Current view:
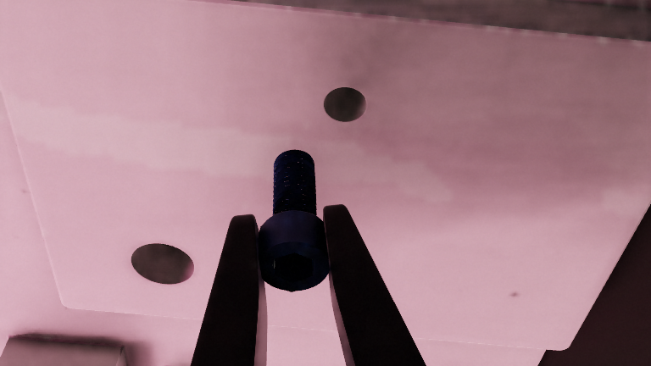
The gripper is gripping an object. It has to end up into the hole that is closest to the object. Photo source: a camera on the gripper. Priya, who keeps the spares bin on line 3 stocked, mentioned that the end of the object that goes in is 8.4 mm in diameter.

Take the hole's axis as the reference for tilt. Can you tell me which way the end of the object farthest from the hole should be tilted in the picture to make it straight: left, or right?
Left
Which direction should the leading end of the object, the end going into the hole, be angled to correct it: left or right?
right
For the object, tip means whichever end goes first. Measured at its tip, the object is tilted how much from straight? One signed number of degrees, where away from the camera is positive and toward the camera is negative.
+3.1°
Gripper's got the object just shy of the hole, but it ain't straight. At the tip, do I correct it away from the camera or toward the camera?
Toward
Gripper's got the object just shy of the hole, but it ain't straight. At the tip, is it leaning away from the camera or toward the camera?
Away
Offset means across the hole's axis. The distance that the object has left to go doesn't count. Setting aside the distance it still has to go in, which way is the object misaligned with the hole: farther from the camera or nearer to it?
Farther
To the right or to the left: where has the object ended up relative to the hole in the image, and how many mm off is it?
To the left, 9.7 mm
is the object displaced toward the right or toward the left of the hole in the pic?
toward the left
